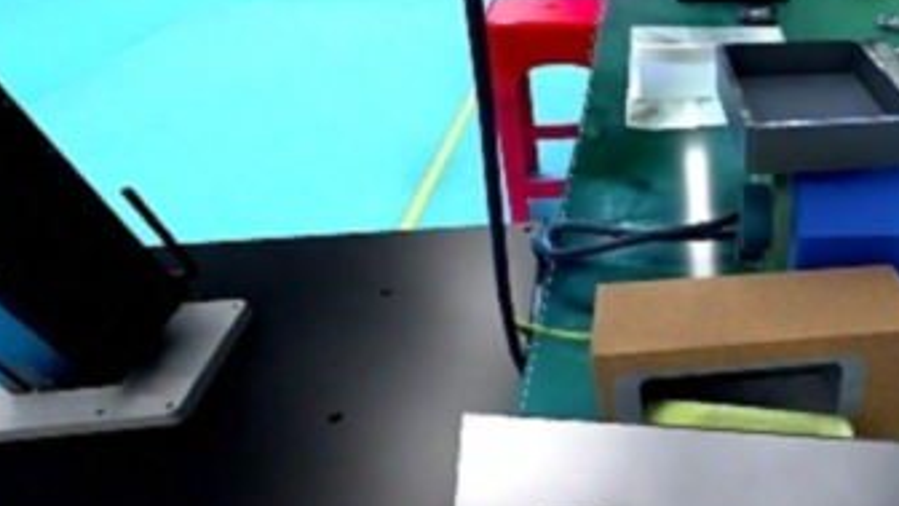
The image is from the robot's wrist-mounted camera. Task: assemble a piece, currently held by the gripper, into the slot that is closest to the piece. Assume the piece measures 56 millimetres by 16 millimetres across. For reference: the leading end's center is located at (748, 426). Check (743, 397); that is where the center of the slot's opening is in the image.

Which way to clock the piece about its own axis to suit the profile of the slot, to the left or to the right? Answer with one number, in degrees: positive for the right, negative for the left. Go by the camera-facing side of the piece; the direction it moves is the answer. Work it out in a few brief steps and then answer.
Across its leading end, its midline runs from (652, 417) to (844, 434)
Matched to the slot, that would run from (653, 421) to (844, 430)
So it's rolled about 3° to the right
Answer: -3
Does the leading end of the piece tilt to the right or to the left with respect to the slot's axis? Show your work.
Leading end at (748, 426)
10 mm back along its center line: (745, 450)
If it were straight, that would be at (754, 450)
The difference has a component of 8.2 px to the left
At about 3.75 px/mm, that's 8.2 / 3.75 = 2.2 mm
Its tail end leans asin(2.2 / 10) = 13° that way, so its leading end points to the right
Answer: right
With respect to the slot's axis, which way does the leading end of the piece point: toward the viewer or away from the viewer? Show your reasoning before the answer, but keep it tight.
Leading end at (748, 426)
10 mm back along its center line: (745, 450)
If it were straight, that would be at (754, 450)
The difference has a component of 1.4 px toward the viewer
At about 2.69 px/mm, that's 1.4 / 2.69 = 0.5 mm
Its tail end leans asin(0.5 / 10) = 3° that way, so its leading end points away from the viewer
Answer: away
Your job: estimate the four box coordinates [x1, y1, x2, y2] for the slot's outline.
[637, 361, 844, 431]
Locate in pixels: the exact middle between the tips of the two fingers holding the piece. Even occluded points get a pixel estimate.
(739, 503)
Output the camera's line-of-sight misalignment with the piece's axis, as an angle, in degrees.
41
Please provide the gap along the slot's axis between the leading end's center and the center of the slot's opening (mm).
10.2
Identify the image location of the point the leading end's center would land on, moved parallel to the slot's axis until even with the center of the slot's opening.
(742, 403)
